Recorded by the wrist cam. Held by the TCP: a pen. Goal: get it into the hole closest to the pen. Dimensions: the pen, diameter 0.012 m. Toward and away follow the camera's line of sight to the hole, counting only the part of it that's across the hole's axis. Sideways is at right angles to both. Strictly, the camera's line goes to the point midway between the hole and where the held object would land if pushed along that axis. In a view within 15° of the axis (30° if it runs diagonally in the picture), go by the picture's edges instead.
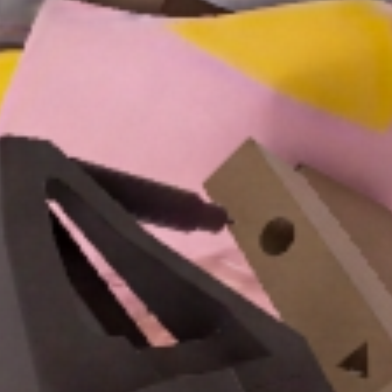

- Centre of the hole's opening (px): [277, 236]
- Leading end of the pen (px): [233, 223]
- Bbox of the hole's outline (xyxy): [259, 216, 294, 256]
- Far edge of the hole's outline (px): [262, 228]
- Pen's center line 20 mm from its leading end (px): [184, 210]
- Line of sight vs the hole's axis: 38°
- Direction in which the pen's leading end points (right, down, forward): [0.76, 0.20, 0.62]
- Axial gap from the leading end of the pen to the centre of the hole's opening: 22 mm
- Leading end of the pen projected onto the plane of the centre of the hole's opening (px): [274, 245]
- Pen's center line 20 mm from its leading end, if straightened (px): [191, 200]
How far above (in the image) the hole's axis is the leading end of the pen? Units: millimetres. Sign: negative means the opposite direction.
-3
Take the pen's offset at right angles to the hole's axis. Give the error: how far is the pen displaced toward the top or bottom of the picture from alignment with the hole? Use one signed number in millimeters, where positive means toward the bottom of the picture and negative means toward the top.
+3 mm
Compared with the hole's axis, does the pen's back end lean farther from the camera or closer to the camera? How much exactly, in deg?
3° farther
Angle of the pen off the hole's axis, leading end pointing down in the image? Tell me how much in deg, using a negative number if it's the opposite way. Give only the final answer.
-10
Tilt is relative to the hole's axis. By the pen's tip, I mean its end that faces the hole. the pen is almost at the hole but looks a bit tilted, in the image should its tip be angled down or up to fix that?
its tip should be angled down.
